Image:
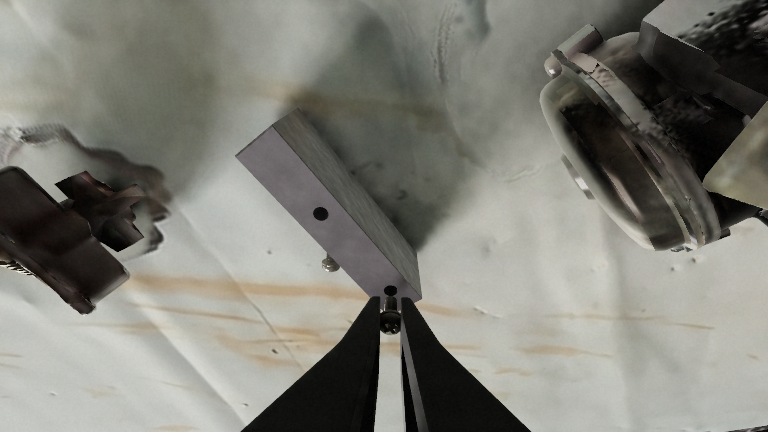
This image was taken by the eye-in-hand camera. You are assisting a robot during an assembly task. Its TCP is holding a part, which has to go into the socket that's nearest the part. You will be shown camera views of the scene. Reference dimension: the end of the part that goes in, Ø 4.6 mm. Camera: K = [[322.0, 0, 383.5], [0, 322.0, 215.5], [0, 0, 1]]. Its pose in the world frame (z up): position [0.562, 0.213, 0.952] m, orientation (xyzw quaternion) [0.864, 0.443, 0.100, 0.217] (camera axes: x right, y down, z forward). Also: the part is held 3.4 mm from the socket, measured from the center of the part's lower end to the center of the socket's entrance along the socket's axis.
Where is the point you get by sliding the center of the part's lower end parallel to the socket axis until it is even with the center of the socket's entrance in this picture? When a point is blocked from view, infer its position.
x=390, y=294
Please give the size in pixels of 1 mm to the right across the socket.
2.6
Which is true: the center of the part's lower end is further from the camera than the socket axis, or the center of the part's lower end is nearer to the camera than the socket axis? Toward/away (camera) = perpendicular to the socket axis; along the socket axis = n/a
further
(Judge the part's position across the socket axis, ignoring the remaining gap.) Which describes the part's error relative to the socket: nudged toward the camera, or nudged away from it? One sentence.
It's nudged away from the camera.
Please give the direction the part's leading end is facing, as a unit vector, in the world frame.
[0.04, -0.02, -1.00]
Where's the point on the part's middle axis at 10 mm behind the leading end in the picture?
x=390, y=319
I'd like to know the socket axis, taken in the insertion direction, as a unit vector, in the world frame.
[0.00, 0.00, -1.00]
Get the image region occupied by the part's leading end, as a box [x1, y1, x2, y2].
[384, 295, 397, 305]
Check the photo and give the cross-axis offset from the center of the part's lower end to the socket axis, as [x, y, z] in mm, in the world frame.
[-1.5, 1.0, 0.0]
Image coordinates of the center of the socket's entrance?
x=390, y=290
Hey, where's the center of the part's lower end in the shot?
x=390, y=300
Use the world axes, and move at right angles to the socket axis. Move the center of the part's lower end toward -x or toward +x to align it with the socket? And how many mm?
-x, 1.5 mm
